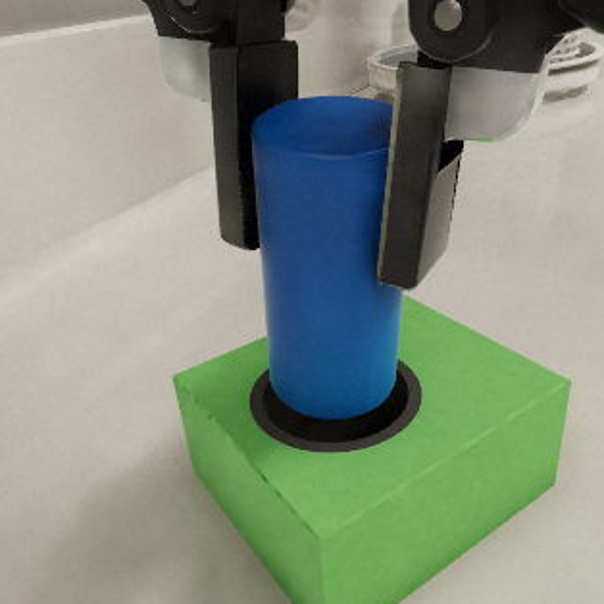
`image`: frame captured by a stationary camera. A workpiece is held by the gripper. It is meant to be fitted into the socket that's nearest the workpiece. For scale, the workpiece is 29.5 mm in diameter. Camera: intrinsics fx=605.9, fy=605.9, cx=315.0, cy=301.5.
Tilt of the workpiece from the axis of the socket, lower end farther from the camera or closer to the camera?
farther

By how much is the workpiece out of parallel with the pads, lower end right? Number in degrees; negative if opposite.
-1
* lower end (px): (332, 374)
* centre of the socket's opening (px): (335, 392)
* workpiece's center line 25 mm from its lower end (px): (333, 287)
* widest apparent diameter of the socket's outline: 146 px
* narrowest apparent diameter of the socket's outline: 91 px
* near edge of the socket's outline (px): (338, 442)
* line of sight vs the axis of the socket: 52°
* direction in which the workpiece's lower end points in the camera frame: [0.01, 0.80, 0.60]
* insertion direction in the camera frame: [0.07, 0.87, 0.49]
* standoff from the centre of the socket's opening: 5.2 mm
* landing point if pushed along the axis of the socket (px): (333, 391)
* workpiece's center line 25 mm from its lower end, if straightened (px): (325, 280)
